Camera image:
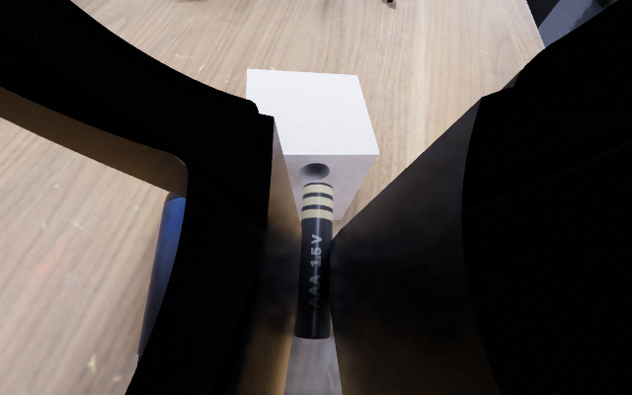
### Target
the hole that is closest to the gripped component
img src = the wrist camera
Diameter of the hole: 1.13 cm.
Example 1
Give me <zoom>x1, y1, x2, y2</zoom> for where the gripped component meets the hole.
<zoom>220, 100, 450, 330</zoom>
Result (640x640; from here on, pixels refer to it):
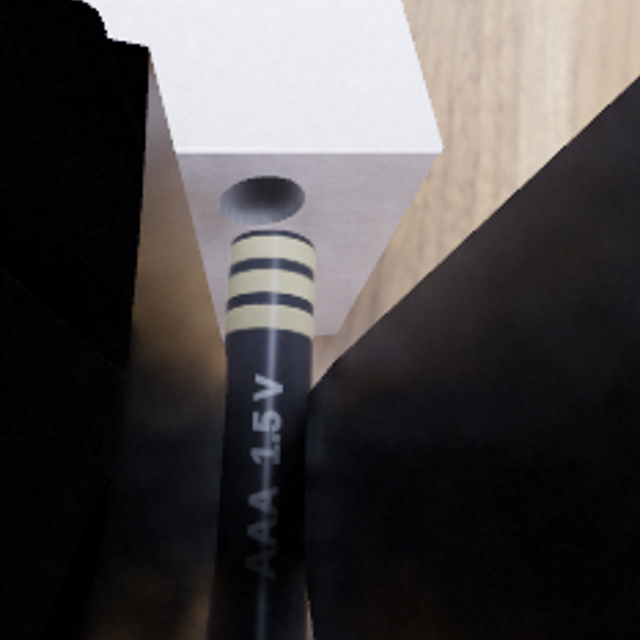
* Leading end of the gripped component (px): (272, 238)
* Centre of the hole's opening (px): (261, 202)
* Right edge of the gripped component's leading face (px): (315, 239)
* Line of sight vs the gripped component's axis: 65°
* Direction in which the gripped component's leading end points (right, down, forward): [0.04, -0.93, 0.37]
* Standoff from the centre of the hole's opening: 7.4 mm
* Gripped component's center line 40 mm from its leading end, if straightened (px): (321, 605)
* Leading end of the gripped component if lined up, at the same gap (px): (268, 251)
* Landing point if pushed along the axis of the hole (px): (266, 187)

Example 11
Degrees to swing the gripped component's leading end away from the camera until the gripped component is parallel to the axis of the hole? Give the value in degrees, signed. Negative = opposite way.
5

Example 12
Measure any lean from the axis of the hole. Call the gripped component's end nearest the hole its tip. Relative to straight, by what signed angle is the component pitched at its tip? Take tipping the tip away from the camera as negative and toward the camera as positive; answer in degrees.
+5°

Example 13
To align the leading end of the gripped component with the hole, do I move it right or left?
Left

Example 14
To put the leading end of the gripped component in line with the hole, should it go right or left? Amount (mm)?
Left, 0.8 mm

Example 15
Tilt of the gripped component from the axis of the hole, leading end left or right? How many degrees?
Right, 9°

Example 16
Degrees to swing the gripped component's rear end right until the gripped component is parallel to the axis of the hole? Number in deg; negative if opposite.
9

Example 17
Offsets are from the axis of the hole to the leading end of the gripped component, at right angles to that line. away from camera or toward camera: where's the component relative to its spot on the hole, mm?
toward camera, 3.2 mm

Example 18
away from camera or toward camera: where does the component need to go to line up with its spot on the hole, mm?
away from camera, 3.2 mm
